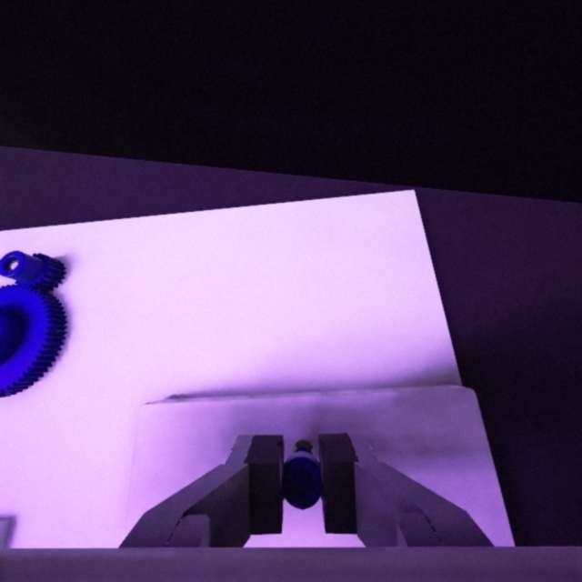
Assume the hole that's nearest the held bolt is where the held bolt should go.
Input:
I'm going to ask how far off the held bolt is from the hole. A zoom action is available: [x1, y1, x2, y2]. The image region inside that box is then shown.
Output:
[230, 420, 330, 520]
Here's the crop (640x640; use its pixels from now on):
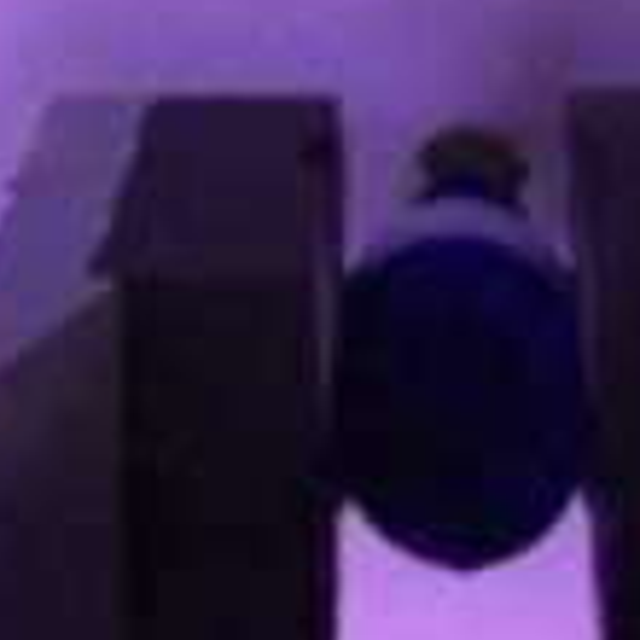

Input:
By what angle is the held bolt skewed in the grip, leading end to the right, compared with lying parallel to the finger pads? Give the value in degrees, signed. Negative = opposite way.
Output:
+1.4

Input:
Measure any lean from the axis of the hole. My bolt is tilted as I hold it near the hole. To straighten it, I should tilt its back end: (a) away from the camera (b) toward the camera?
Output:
a

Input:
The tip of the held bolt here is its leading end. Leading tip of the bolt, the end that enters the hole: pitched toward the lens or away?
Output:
Away

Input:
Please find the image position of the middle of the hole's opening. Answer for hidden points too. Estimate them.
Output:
(469, 203)

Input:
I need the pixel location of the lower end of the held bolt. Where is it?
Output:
(469, 244)

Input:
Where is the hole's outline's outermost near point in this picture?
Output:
(476, 126)

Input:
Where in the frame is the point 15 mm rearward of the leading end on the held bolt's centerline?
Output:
(464, 314)

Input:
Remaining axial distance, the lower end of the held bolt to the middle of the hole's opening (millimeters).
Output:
6.3 mm

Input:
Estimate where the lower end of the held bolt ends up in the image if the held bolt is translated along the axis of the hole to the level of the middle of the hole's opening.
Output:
(472, 207)

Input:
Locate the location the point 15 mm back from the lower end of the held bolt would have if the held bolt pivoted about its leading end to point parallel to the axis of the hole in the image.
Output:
(460, 351)
